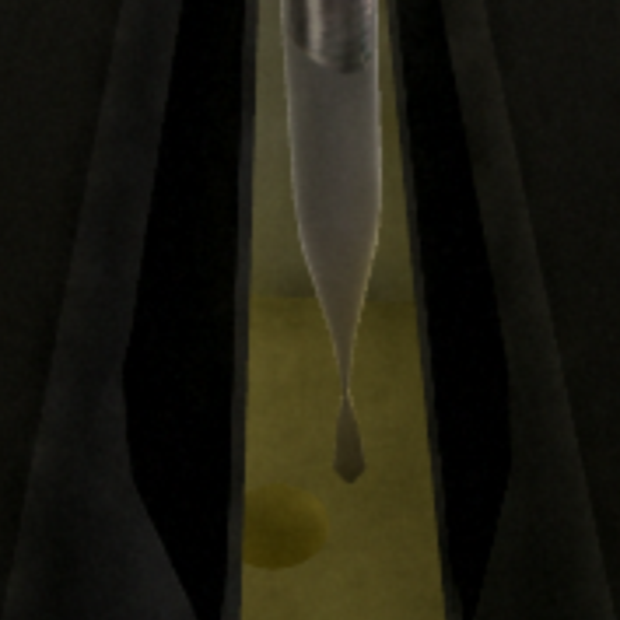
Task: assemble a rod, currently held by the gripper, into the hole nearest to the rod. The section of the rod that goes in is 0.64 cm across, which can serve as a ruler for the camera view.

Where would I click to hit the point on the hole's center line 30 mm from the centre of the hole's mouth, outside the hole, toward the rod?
(258, 255)
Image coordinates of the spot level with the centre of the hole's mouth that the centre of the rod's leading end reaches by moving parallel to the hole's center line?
(350, 497)
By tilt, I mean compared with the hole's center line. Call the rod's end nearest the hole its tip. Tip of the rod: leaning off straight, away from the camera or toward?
Away
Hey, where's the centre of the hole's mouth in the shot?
(276, 525)
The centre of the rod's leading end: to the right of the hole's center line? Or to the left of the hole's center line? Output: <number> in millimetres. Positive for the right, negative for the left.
6
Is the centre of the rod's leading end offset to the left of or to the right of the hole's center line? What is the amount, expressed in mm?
6 mm right
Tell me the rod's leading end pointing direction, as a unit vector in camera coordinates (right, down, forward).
[0.04, 0.77, 0.64]
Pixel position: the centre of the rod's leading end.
(350, 480)
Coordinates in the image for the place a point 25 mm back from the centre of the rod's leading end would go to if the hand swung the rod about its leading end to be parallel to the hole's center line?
(342, 257)
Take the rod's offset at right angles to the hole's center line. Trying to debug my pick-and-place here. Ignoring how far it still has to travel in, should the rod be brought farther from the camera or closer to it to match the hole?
Closer
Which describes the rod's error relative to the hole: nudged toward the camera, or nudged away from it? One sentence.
It's nudged away from the camera.
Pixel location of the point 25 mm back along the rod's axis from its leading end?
(341, 290)
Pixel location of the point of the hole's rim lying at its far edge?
(275, 484)
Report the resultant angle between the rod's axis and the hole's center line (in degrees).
8
